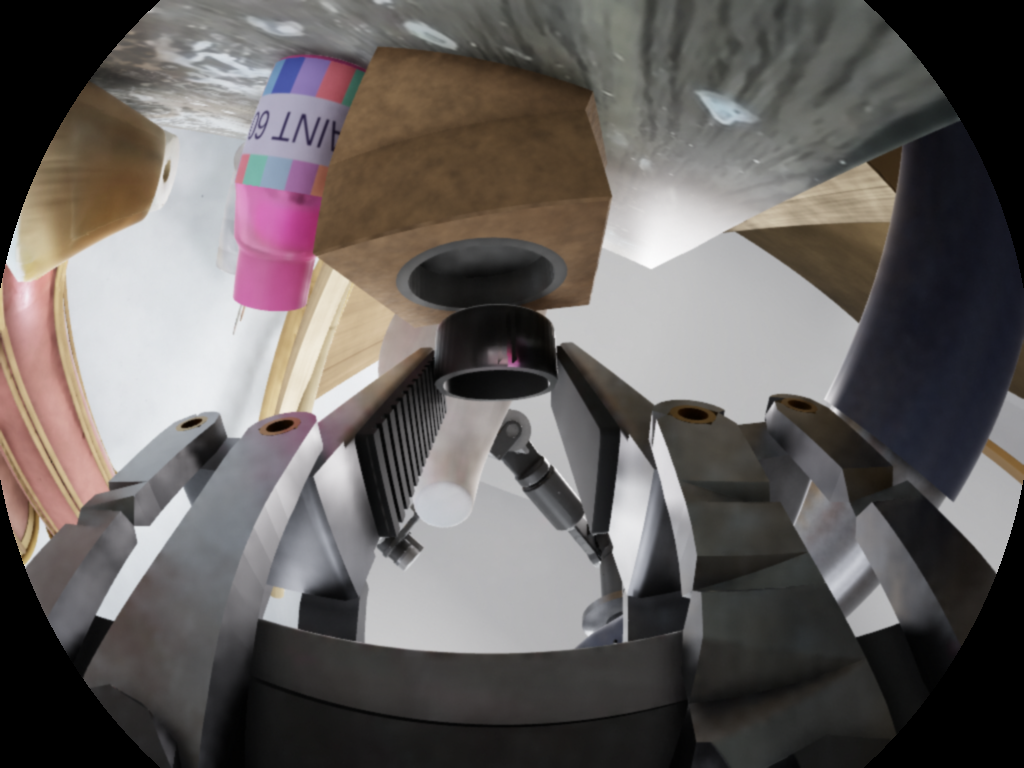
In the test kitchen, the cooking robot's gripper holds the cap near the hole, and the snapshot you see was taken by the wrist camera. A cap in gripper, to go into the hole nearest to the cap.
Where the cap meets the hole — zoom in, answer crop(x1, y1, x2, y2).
crop(330, 130, 640, 440)
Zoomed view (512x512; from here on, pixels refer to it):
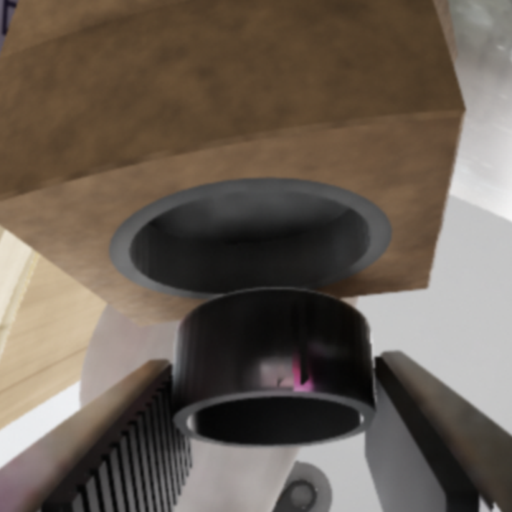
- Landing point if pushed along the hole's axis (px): x=269, y=290
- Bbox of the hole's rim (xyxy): [129, 190, 372, 294]
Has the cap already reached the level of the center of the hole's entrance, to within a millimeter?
No
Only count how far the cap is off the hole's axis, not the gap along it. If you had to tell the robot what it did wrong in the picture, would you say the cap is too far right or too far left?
I'd say it's too far right.
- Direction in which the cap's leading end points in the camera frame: [-0.04, -0.96, 0.28]
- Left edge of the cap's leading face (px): x=177, y=334
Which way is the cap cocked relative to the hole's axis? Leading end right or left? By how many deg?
3 degrees right
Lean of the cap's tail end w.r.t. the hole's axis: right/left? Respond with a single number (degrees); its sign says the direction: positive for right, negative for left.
-3
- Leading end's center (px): x=272, y=331
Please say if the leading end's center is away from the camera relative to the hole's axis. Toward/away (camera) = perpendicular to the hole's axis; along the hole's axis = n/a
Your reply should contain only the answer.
Yes
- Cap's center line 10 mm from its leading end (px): x=274, y=383
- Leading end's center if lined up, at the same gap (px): x=254, y=299
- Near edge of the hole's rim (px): x=244, y=190
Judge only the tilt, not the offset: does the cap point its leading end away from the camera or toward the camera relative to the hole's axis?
Away
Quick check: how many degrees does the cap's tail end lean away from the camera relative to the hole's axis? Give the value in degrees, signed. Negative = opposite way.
-8
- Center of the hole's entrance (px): x=251, y=251
